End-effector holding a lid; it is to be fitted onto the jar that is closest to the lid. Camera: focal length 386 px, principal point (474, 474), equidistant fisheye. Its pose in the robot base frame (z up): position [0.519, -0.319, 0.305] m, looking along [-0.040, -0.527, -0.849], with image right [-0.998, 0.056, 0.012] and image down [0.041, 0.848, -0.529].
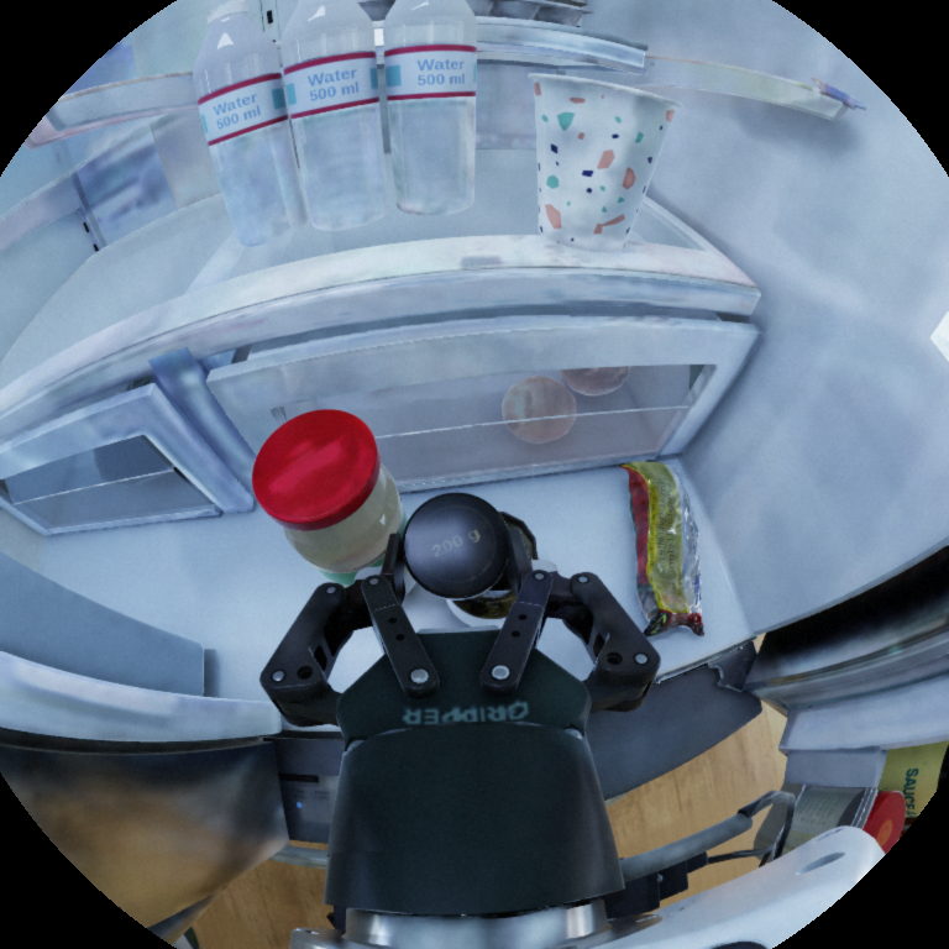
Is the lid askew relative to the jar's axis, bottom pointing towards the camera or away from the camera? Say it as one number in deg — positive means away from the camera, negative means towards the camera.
10
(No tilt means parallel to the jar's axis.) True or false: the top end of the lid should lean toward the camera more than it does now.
False
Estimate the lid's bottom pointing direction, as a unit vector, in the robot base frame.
[-0.01, -0.17, -0.99]
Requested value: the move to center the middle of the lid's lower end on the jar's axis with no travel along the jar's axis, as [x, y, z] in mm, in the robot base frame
[-22.4, -3.5, 0.0]
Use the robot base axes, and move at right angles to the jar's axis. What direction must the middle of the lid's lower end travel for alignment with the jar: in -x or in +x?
-x
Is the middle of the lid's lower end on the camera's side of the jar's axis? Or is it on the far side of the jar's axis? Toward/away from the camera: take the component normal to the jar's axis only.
Camera's side
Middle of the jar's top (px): (494, 549)
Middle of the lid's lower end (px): (456, 547)
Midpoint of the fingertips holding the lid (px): (456, 540)
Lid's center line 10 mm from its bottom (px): (456, 544)
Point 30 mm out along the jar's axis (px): (497, 529)
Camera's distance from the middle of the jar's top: 23.2 cm
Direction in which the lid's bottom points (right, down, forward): [-0.02, 0.37, 0.93]
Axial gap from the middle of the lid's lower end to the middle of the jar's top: 15.1 mm
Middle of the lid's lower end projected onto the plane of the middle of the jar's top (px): (457, 556)
